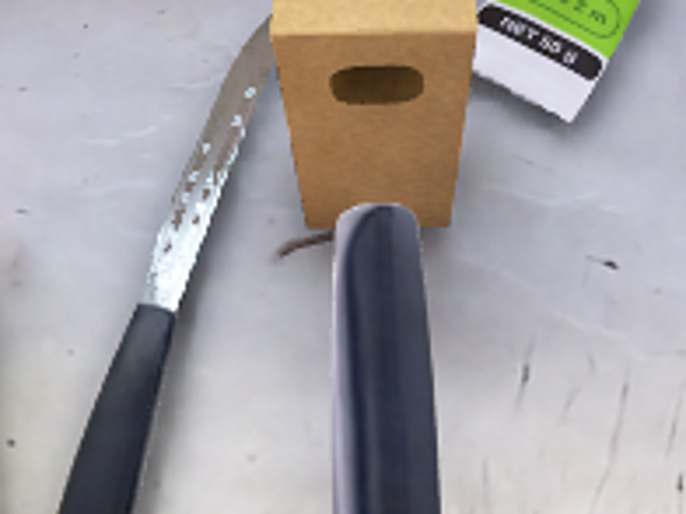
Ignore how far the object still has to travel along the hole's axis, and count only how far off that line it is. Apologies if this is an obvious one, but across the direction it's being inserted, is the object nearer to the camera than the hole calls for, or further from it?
nearer
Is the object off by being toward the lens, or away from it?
Toward the lens, 1.9 mm.
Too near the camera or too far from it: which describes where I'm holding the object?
Too near the camera.
